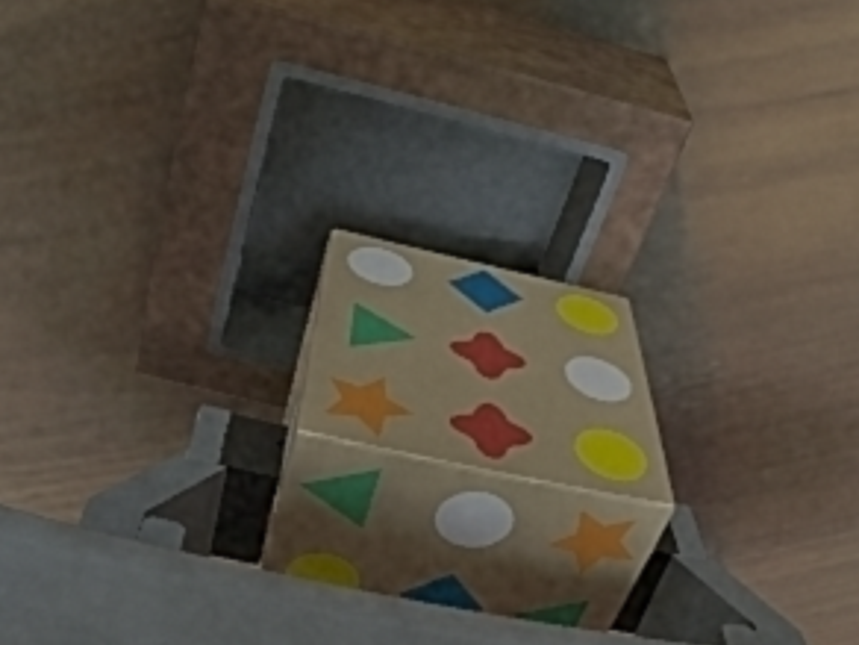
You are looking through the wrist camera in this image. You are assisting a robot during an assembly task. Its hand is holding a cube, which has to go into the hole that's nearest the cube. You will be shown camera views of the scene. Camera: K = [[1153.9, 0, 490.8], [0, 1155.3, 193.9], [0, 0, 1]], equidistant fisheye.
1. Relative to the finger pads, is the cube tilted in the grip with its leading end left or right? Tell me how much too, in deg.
0.0 degrees
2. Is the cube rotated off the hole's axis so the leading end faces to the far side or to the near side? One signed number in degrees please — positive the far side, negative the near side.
1.1
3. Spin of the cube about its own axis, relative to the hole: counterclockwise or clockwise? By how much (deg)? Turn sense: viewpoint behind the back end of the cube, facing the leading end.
1.0 degrees counterclockwise
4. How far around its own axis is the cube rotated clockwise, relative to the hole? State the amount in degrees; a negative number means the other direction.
-1.0
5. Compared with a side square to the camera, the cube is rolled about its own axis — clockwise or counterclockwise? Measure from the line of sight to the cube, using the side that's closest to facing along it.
clockwise
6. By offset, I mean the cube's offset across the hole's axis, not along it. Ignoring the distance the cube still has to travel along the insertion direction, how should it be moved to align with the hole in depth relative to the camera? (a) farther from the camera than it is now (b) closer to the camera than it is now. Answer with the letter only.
b
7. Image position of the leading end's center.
(443, 381)
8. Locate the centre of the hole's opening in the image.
(405, 259)
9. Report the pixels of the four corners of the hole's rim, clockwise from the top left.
(283, 75), (612, 162), (509, 412), (219, 345)
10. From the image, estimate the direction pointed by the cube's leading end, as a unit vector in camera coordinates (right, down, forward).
[-0.03, -0.47, 0.88]
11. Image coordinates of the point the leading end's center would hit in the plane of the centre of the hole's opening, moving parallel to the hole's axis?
(443, 375)
